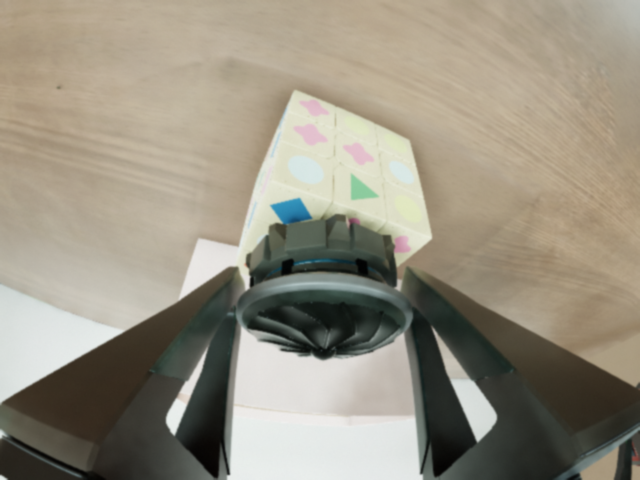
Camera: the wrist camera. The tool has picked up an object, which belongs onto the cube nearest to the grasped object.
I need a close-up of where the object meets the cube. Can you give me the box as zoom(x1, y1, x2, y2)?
zoom(60, 80, 440, 460)
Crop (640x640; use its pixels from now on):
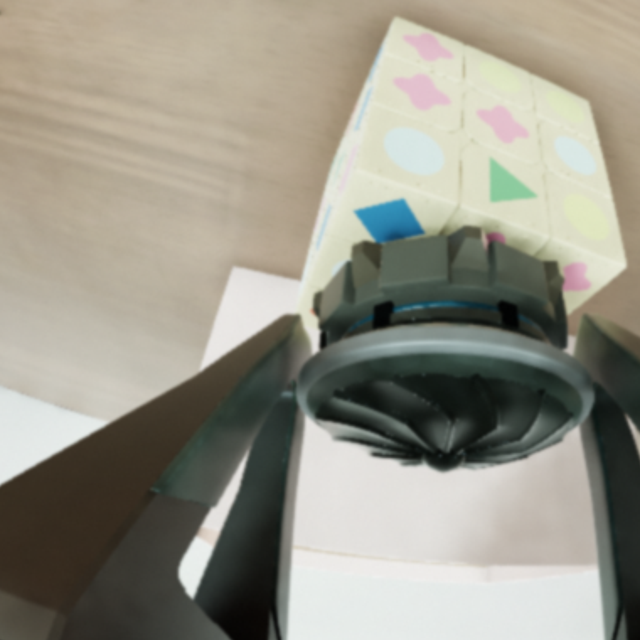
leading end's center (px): [442, 306]
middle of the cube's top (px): [442, 300]
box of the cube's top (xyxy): [290, 169, 630, 375]
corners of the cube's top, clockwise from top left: [354, 169], [630, 268], [493, 375], [290, 324]
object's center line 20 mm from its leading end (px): [444, 401]
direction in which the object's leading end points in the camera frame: [-0.01, -0.81, 0.59]
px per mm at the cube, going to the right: 4.7
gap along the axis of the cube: 6 mm
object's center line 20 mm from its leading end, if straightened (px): [437, 401]
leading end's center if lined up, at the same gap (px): [440, 323]
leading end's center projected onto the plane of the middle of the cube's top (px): [444, 282]
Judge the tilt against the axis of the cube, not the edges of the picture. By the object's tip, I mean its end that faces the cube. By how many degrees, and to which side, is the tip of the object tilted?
4° to the left
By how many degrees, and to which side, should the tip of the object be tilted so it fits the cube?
4° to the right
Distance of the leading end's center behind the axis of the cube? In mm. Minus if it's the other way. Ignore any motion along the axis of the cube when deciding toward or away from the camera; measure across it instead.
-7
